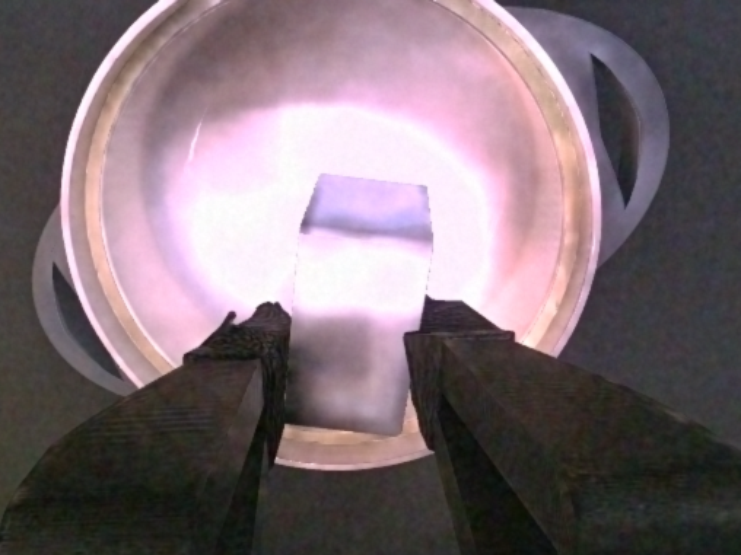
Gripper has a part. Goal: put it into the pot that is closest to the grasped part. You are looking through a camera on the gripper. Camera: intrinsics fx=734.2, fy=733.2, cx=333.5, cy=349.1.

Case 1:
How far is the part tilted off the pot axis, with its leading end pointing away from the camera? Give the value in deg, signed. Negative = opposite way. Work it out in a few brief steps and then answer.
If it were straight, the part would be seen about 20° from end-on
It's seen about 21° from end-on
Its rear end leans 21 - 20 = 1° away from the camera, so its leading end points toward the camera
Answer: -1
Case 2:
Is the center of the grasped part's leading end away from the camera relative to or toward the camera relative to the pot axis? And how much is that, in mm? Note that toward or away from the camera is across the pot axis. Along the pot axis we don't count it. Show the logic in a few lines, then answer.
Leading end at (362, 265), pot at (326, 250)
Gap along the axis ≈ 3.1 mm
Pushed straight in, it lands at (363, 260)
Its miss has a component of 5.3 px away from the camera
Scale that way ≈ 4.31 px/mm
Offset = 5.3 / 4.31 = 1.2 mm
Answer: Away, 1.2 mm
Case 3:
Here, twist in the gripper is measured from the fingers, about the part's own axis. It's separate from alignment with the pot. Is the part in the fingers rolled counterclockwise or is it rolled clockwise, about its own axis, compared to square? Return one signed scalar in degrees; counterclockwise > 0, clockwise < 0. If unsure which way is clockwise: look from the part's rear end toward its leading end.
-7
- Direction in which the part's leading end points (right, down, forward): [0.08, -0.47, 0.88]
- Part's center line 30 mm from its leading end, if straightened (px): (359, 323)
